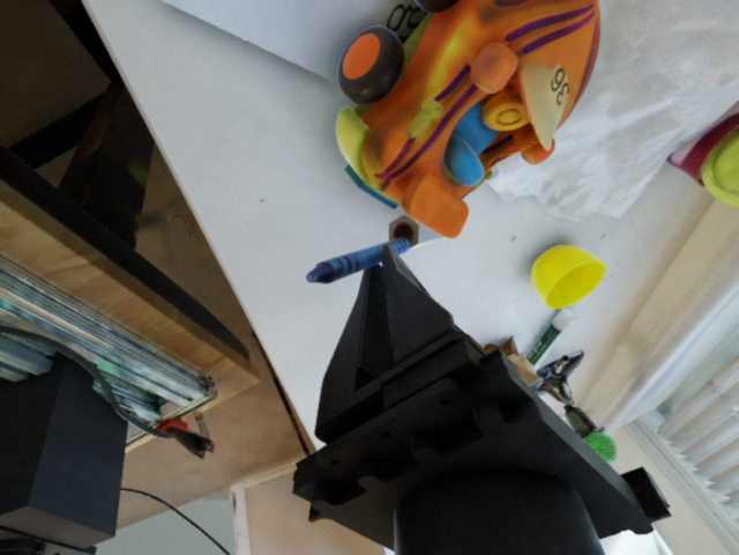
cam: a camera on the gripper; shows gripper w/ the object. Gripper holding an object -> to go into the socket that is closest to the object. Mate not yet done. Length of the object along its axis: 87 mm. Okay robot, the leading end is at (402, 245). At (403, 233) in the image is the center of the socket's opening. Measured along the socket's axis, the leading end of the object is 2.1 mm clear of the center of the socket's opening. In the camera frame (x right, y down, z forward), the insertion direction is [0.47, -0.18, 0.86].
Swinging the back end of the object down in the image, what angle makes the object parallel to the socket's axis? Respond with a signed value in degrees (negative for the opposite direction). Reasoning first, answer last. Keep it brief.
Leading end at (402, 245)
50 mm back along its center line: (359, 260)
If it were straight, that would be at (356, 257)
The difference has a component of 3.3 px down in the image
At about 2.3 px/mm, that's 3.3 / 2.3 = 1.4 mm
Its back end leans asin(1.4 / 50) = 2° that way, so its leading end points up in the image
Final answer: -2
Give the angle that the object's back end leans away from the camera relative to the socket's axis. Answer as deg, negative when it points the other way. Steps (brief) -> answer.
Leading end at (402, 245)
50 mm back along its center line: (359, 260)
If it were straight, that would be at (356, 257)
The difference has a component of 1.8 px toward the camera
At about 1.97 px/mm, that's 1.8 / 1.97 = 0.9 mm
Its back end leans asin(0.9 / 50) = 1° that way, so its leading end points away from the camera
Final answer: -1
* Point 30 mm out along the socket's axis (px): (378, 238)
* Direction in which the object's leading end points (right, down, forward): [0.45, -0.20, 0.87]
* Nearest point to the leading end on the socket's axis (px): (401, 233)
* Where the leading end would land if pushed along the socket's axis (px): (404, 245)
